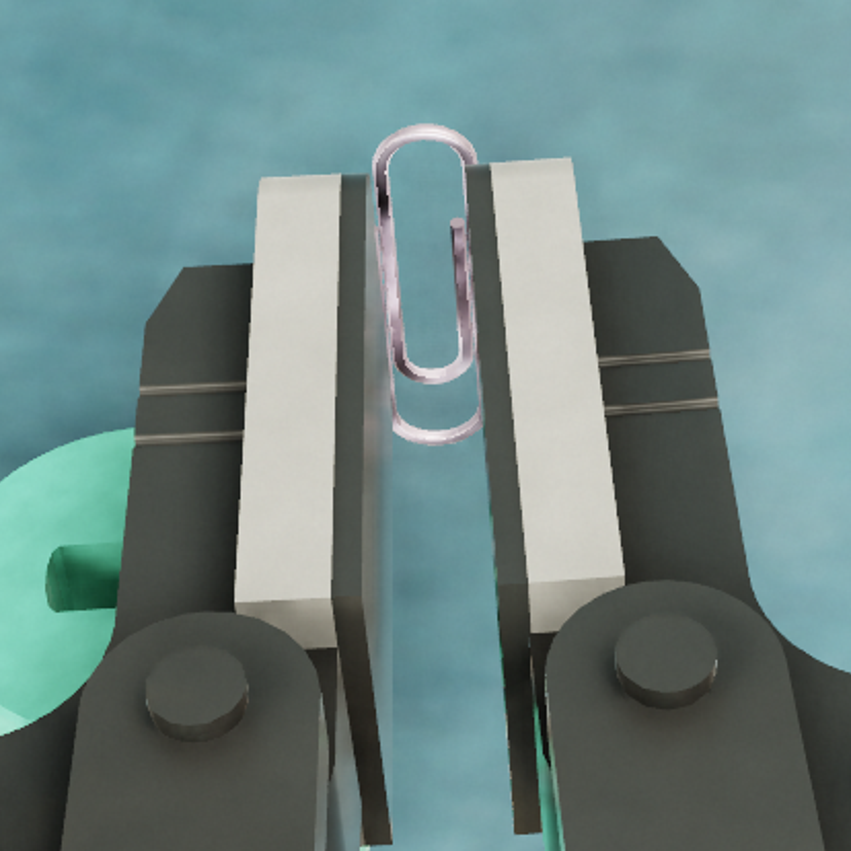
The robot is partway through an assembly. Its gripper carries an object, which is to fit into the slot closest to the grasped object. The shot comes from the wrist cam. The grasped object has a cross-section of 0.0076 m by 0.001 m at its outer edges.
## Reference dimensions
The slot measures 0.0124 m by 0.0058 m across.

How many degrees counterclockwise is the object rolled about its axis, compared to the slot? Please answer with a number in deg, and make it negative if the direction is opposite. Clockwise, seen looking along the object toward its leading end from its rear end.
-1

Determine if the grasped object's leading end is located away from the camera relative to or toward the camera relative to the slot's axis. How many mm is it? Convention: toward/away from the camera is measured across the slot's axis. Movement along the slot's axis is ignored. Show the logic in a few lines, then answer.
Leading end at (440, 442), slot at (137, 573)
Gap along the axis ≈ 1.4 mm
Pushed straight in, it lands at (441, 456)
Its miss has a component of 76.4 px away from the camera
Scale that way ≈ 10.93 px/mm
Offset = 76.4 / 10.93 = 7.0 mm
Answer: Away, 7.0 mm

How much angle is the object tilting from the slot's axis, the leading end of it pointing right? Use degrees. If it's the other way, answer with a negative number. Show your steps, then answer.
Leading end at (440, 442)
20 mm back along its center line: (422, 232)
If it were straight, that would be at (428, 232)
The difference has a component of 5.4 px left
At about 15.59 px/mm, that's 5.4 / 15.59 = 0.3 mm
Its rear end leans asin(0.3 / 20) = 1° that way, so its leading end points right
Answer: +1

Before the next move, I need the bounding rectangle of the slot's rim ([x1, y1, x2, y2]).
[43, 533, 229, 613]

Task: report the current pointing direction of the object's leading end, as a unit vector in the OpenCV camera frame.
[0.04, 0.68, 0.73]
